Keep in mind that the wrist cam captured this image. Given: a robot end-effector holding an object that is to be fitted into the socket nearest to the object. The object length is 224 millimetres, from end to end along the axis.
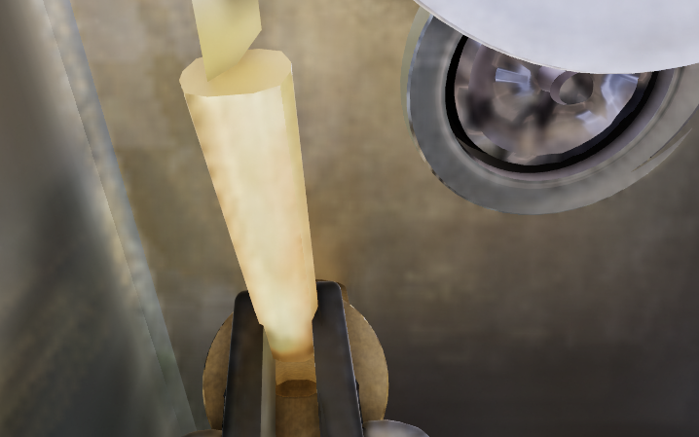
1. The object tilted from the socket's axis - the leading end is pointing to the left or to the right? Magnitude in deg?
right, 0.5°
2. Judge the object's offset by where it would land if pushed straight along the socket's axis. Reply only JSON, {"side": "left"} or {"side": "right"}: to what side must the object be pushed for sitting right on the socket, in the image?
{"side": "left"}
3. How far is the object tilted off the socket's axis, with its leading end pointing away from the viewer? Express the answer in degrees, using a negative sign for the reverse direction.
-1.1
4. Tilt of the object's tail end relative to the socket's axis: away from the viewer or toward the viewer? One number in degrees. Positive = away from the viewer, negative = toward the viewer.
+1.1
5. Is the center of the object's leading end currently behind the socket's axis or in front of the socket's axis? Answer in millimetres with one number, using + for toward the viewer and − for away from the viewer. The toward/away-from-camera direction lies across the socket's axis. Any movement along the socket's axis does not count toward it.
-3.4
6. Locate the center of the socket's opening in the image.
x=294, y=368
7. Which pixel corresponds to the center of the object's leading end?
x=293, y=339
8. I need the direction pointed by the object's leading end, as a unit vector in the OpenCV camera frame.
[0.09, 0.73, 0.68]
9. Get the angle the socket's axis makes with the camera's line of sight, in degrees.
19.6°
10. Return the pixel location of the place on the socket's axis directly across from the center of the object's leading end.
x=292, y=355
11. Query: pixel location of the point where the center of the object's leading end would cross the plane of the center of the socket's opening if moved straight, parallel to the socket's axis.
x=295, y=353
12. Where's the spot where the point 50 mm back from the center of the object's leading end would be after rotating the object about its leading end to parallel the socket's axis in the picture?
x=273, y=197
